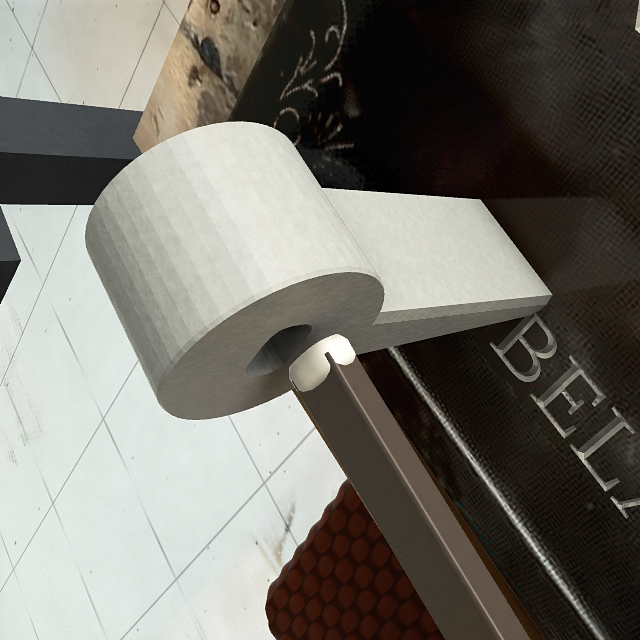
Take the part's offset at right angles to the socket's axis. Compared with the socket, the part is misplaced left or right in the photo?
Right
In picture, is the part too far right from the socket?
Yes
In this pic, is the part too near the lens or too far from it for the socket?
Too near
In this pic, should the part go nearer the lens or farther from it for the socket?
Farther
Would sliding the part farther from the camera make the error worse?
No
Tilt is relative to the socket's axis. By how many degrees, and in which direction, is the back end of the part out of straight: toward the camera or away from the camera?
11°, away from the camera
